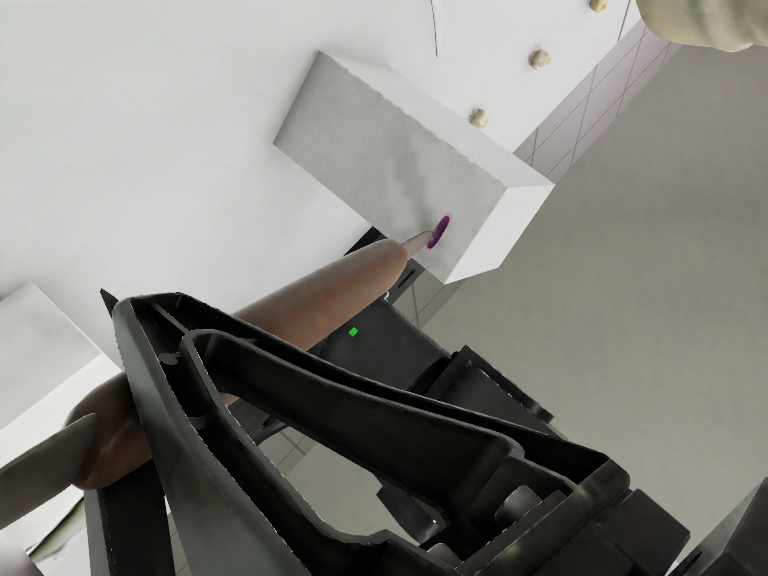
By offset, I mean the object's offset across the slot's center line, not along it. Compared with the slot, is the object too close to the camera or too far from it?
Too far
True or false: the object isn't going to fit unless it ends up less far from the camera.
True
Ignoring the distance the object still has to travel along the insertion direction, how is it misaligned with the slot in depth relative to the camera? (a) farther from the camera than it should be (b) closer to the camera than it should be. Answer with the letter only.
a
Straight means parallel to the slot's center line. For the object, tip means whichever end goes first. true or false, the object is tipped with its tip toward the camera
false
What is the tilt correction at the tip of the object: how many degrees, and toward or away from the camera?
7° toward the camera
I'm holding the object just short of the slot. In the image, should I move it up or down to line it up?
up
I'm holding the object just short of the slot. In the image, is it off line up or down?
down
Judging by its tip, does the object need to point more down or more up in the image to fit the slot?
down
